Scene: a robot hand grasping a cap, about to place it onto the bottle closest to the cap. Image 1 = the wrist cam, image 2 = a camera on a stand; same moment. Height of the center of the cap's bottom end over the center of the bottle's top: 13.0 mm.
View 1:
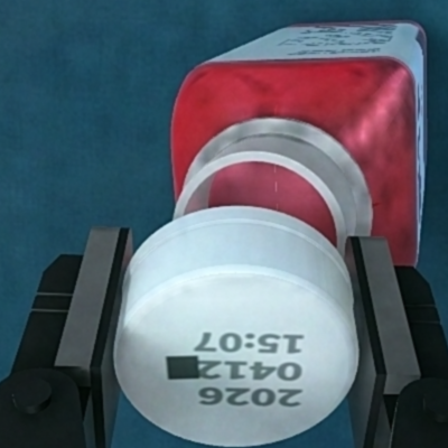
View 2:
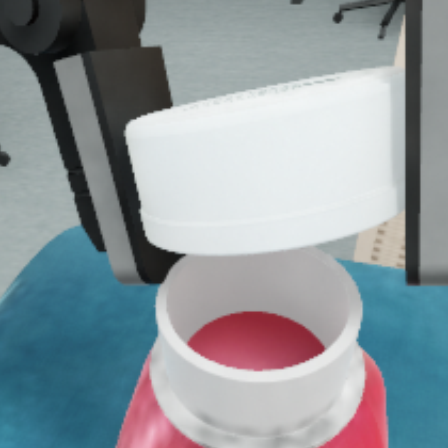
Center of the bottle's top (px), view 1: (257, 238)
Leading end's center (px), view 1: (237, 298)
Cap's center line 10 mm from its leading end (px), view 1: (237, 338)
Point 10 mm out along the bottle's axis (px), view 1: (246, 256)
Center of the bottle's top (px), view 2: (255, 297)
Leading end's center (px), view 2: (271, 209)
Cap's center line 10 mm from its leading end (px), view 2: (263, 143)
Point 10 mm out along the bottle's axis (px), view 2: (257, 251)
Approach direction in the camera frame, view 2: [0.09, 0.70, 0.71]
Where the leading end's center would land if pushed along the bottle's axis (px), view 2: (268, 270)
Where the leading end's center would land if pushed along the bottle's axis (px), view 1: (253, 272)
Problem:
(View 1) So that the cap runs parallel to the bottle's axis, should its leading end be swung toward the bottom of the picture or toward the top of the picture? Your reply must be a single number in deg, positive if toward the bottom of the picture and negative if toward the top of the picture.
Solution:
18
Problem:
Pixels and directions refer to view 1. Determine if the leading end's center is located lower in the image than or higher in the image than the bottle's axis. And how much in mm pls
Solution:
Lower, 6.9 mm
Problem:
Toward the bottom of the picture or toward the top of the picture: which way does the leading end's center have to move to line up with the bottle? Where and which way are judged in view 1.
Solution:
Up
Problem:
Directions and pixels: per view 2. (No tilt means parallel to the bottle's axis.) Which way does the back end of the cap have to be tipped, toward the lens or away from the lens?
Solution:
Toward the lens
